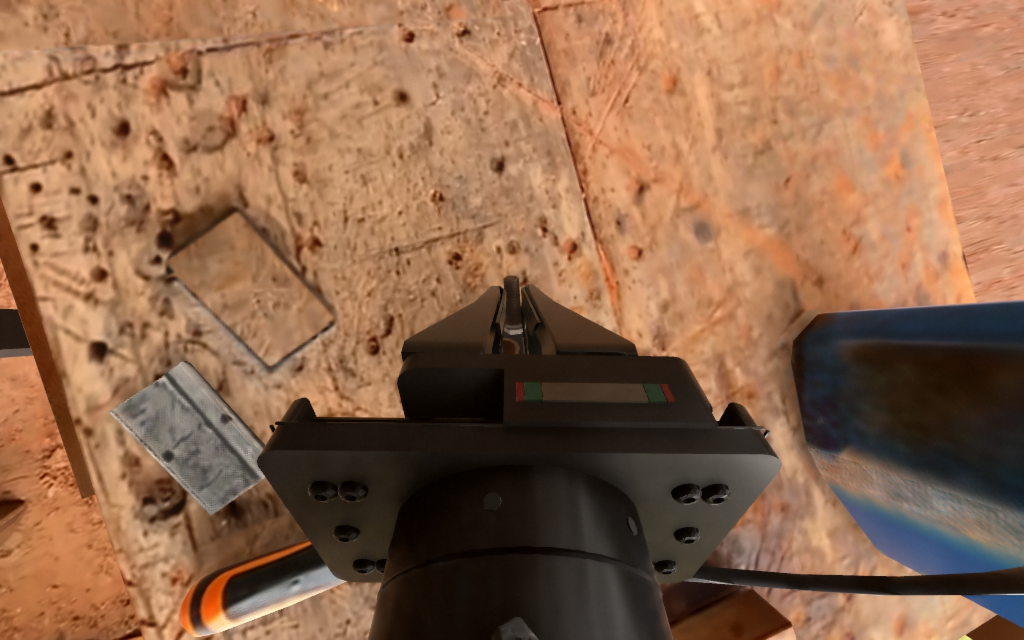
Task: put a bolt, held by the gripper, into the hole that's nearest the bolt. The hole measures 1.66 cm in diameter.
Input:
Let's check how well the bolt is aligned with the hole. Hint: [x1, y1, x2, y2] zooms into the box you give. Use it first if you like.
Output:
[450, 230, 590, 370]
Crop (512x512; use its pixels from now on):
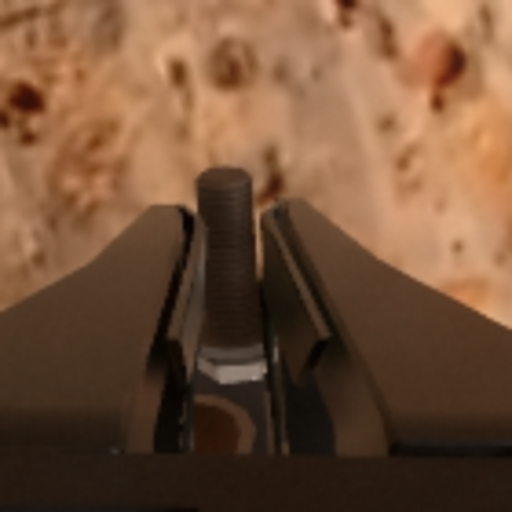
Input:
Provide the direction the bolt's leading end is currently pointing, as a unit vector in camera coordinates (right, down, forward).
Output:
[0.07, 0.89, 0.44]
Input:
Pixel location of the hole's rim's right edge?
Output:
[241, 429]
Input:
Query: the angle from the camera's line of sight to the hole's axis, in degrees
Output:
53
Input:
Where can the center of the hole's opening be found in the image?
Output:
[178, 440]
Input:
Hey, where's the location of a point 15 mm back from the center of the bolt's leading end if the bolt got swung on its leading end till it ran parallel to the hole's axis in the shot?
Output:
[221, 268]
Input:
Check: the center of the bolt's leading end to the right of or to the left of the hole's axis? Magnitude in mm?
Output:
9.0 mm right
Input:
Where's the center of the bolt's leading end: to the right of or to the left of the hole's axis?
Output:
right
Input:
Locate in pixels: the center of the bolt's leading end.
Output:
[236, 367]
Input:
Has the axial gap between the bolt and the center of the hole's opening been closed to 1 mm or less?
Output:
no
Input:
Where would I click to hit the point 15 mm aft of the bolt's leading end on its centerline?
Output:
[229, 261]
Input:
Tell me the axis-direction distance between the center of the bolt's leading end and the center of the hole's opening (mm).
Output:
8.0
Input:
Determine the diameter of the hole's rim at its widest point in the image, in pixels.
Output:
126
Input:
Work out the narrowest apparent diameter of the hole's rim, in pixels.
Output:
76
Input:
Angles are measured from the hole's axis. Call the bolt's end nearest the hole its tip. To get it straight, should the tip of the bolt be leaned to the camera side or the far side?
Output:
Lean it 7° to the far side.
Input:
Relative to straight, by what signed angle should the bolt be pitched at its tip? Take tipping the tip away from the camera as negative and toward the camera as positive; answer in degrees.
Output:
-7°
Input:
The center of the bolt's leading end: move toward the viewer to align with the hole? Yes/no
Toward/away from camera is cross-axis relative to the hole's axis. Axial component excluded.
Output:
yes
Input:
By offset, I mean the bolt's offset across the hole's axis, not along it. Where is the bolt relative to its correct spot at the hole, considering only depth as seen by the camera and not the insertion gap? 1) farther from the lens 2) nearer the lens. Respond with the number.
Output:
1
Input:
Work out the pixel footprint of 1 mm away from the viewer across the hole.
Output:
4.7
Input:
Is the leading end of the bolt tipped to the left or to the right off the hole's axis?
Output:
left
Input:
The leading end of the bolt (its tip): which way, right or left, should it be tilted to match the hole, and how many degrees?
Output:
Right, 4°
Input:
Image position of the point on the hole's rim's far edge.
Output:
[173, 403]
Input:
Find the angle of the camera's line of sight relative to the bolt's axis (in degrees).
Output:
62
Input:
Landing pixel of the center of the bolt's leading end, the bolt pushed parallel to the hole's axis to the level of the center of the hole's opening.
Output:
[244, 416]
